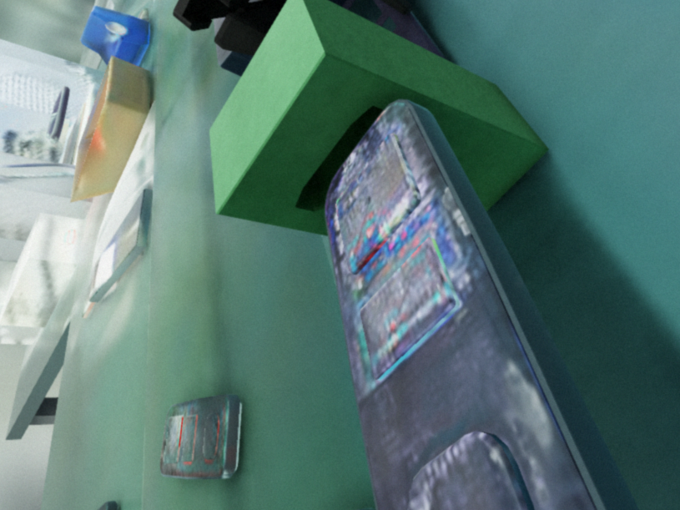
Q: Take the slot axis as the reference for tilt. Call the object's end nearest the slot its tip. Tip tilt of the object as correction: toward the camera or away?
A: As correction, the tip should be tilted 5° toward the camera.
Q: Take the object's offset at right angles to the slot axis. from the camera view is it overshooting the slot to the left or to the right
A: to the right
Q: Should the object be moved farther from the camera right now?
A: Yes
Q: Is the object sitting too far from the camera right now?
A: No
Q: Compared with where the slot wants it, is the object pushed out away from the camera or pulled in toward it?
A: Pulled in
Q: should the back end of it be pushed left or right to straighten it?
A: right
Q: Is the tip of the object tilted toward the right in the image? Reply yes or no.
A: yes
